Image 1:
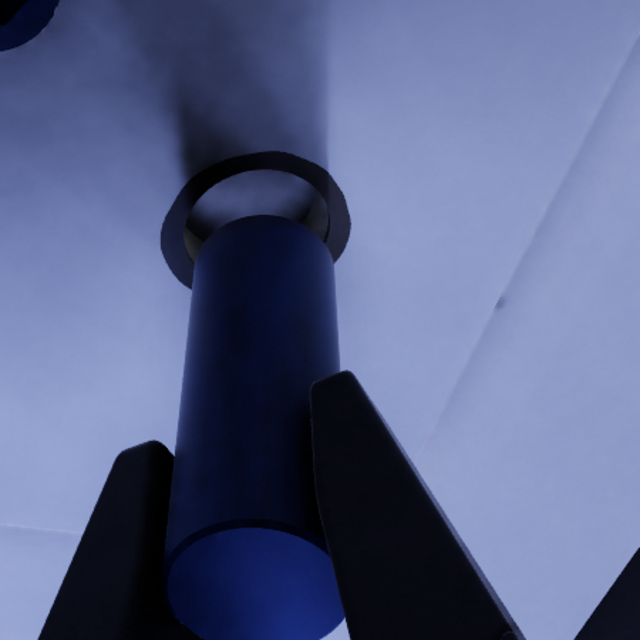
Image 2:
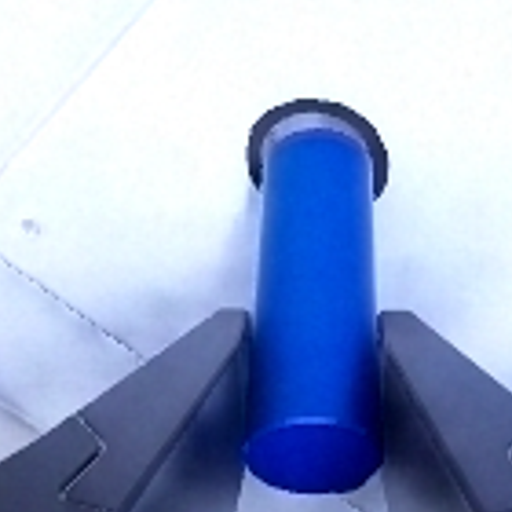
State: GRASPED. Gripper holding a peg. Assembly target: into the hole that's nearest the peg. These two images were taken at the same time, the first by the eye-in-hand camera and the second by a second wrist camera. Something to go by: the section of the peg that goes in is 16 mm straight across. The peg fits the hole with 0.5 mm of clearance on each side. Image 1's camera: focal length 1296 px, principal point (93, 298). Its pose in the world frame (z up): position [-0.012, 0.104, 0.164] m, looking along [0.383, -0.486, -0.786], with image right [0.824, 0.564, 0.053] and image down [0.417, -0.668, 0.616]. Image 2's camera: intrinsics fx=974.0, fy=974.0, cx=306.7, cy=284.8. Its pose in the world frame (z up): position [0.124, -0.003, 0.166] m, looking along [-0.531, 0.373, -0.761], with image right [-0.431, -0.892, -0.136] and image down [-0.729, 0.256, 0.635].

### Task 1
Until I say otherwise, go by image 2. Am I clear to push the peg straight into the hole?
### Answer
Not yet. Tilt the peg's tail end 9° left and 7° to the near side, pivoting on its leading end. Shift the peg 0.5 mm left and 2.2 mm to the far side. Then slide it straight in.
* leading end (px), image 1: (264, 272)
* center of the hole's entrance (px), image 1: (257, 231)
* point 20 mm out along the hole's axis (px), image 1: (286, 341)
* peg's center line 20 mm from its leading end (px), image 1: (260, 378)
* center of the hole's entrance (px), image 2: (315, 162)
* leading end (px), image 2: (317, 169)
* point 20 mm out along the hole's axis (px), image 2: (296, 241)
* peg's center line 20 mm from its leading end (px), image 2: (316, 269)
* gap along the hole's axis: 5.0 mm
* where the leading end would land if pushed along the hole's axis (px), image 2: (321, 151)
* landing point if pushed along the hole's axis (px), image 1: (257, 247)
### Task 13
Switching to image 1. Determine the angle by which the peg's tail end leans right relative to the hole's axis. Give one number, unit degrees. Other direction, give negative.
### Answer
-9
